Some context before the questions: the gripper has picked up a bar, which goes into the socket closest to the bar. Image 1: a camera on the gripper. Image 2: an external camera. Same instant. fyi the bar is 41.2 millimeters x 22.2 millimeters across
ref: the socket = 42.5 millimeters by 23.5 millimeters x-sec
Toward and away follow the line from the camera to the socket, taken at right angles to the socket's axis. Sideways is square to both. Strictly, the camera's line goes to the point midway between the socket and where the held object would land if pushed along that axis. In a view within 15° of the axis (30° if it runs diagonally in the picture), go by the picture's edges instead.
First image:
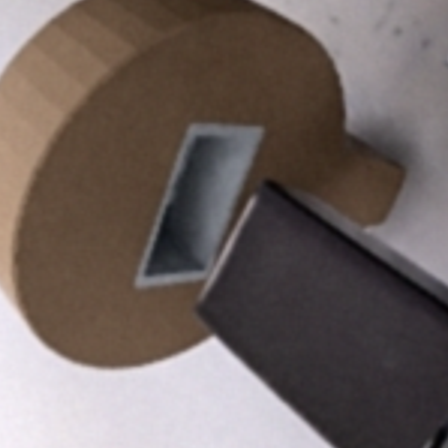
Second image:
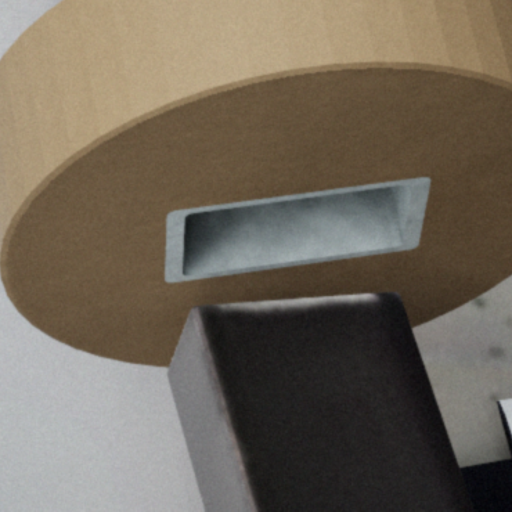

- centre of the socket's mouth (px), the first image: (199, 207)
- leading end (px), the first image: (252, 253)
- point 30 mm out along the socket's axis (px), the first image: (271, 268)
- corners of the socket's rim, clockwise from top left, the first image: (191, 135), (256, 137), (206, 269), (142, 277)
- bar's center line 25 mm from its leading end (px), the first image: (312, 301)
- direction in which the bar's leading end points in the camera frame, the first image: [-0.62, -0.39, 0.68]
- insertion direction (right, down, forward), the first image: [-0.67, -0.45, 0.59]
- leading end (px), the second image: (282, 330)
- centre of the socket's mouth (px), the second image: (296, 230)
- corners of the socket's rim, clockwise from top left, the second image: (185, 214), (413, 183), (401, 246), (182, 276)
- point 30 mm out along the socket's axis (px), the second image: (327, 372)
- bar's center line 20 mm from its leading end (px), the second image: (310, 420)
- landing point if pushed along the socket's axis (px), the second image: (266, 257)
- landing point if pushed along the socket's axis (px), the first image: (216, 222)
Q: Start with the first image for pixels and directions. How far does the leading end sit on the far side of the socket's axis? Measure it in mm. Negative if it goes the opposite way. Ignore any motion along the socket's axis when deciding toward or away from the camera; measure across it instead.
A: 10.1
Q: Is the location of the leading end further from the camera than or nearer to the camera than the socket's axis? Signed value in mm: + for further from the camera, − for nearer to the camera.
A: 10.1
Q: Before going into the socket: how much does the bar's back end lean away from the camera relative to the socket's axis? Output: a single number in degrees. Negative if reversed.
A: -6.8
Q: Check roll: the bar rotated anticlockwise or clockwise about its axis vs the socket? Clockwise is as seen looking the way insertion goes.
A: clockwise
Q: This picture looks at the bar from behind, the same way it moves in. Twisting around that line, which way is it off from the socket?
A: Clockwise.
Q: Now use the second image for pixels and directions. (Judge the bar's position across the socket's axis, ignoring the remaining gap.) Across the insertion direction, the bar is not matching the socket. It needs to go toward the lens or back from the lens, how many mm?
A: Toward the lens, 7.8 mm.
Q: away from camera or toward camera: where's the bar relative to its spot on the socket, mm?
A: away from camera, 7.8 mm
